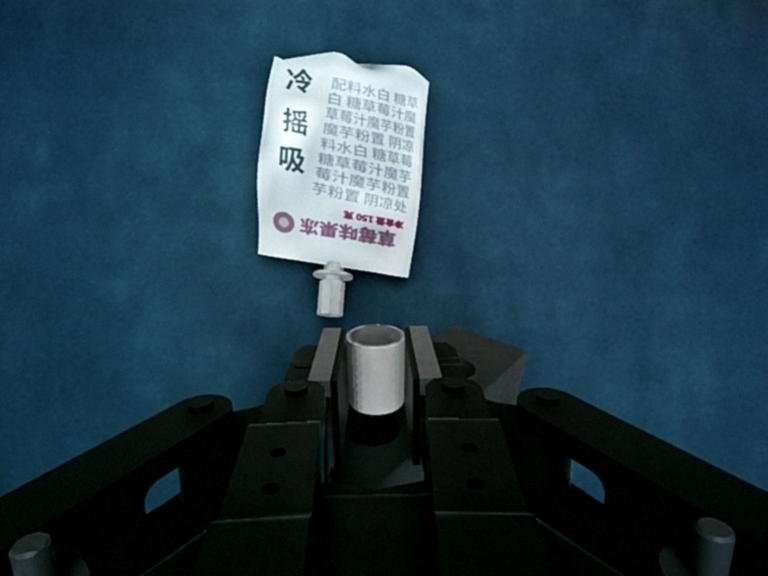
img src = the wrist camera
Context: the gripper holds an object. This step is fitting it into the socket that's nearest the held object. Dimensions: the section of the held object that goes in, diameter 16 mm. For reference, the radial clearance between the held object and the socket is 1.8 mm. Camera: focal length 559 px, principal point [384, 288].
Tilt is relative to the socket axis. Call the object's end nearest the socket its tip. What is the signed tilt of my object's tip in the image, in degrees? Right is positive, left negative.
7.1°

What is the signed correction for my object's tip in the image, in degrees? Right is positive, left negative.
-7.1°

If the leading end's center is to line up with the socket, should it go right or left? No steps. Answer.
Left

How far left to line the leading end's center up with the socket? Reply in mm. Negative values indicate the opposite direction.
1.7

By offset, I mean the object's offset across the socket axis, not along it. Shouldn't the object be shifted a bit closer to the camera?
No

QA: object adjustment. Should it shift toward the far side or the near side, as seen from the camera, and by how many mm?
Far side, 2.9 mm
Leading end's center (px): [376, 401]
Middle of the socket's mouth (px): [367, 425]
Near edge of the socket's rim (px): [364, 445]
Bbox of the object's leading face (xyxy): [349, 387, 403, 415]
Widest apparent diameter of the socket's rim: 66 px
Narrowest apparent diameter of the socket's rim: 38 px
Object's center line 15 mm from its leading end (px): [375, 353]
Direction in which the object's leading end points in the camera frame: [0.01, 0.95, 0.32]
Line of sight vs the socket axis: 56.3°
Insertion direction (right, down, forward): [-0.12, 0.93, 0.34]
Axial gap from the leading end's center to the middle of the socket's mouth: 10.4 mm
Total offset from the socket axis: 3.4 mm
